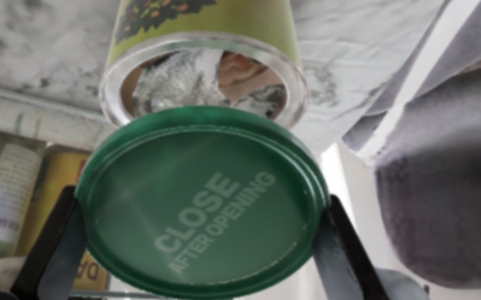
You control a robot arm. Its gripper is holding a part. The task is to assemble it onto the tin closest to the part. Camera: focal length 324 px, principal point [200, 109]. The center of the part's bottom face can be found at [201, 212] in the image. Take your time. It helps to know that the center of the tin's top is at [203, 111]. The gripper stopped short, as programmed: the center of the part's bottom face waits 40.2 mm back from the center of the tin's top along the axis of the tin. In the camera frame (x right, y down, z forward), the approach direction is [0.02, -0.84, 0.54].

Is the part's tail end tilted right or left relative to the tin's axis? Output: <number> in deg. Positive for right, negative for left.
1
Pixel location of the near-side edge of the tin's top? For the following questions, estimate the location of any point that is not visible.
[204, 36]
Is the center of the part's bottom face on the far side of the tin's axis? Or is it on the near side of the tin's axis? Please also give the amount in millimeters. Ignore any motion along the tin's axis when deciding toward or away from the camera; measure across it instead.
4 mm to the far side
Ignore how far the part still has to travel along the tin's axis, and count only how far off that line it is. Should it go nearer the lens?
Yes
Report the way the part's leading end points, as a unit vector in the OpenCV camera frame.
[0.00, -0.50, 0.87]
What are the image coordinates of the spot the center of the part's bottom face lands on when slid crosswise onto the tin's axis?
[201, 209]
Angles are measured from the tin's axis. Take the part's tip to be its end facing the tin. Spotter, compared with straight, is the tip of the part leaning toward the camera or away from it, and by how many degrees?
Away from the camera, 27°
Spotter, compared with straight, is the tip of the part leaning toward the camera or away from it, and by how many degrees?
Away from the camera, 27°
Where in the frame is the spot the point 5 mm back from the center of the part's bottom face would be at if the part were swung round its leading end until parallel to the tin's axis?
[201, 226]
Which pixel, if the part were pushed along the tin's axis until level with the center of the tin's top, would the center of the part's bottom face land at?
[203, 116]
